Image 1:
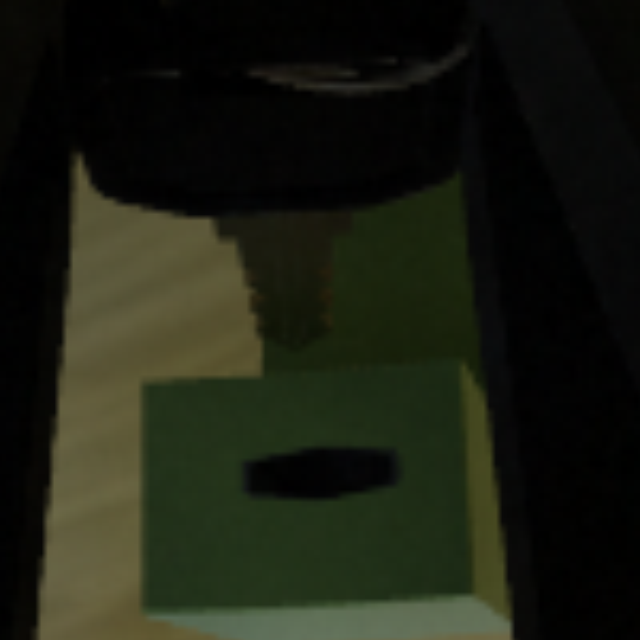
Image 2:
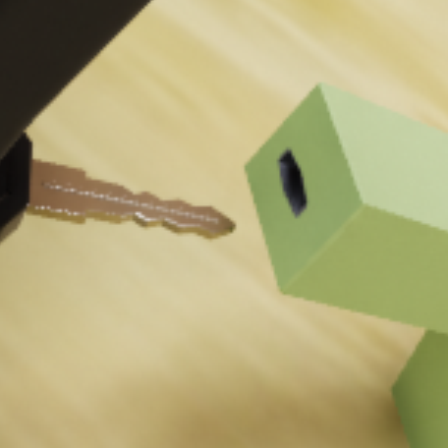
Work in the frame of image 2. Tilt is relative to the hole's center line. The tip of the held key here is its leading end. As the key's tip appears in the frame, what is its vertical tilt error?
Tip tilted up

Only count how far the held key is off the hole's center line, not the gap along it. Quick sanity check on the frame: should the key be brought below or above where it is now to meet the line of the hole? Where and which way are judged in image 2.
Above

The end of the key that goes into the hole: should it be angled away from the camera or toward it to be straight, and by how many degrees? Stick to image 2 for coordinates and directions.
Away from the camera, 13°

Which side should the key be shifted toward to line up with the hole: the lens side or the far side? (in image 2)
the lens side

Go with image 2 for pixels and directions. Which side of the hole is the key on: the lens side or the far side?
the far side

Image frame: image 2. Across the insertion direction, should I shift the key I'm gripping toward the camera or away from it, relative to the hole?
I should shift it toward the camera.
